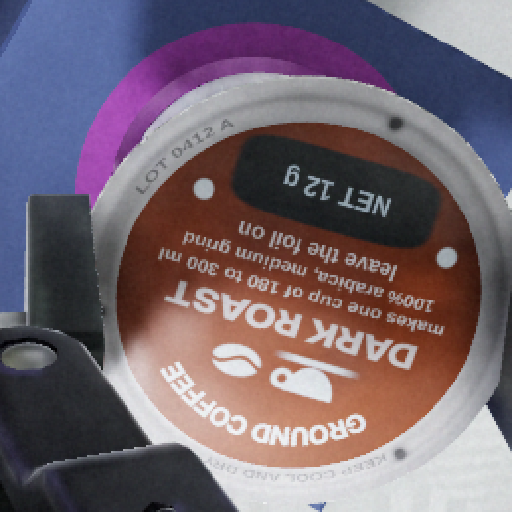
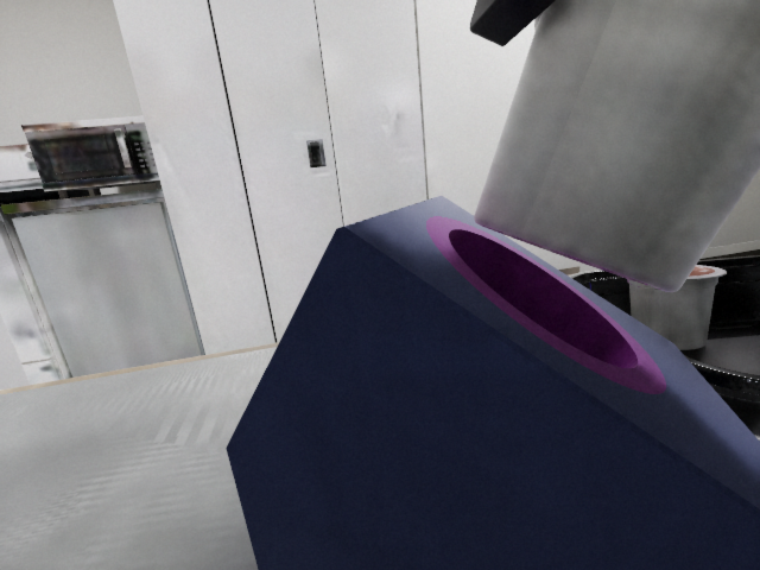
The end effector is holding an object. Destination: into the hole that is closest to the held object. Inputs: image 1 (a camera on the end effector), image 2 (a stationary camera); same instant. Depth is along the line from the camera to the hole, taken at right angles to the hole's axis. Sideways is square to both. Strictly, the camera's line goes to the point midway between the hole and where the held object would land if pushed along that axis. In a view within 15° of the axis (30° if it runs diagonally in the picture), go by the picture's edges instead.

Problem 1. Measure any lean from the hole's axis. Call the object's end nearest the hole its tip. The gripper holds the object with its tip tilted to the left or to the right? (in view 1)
The tip is tilted to the left.

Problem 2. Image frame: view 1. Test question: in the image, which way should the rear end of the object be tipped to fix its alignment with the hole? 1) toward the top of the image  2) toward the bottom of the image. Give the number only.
1

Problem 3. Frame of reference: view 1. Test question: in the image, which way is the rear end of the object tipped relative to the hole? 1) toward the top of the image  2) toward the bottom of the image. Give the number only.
2

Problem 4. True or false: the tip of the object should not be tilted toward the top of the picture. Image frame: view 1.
True
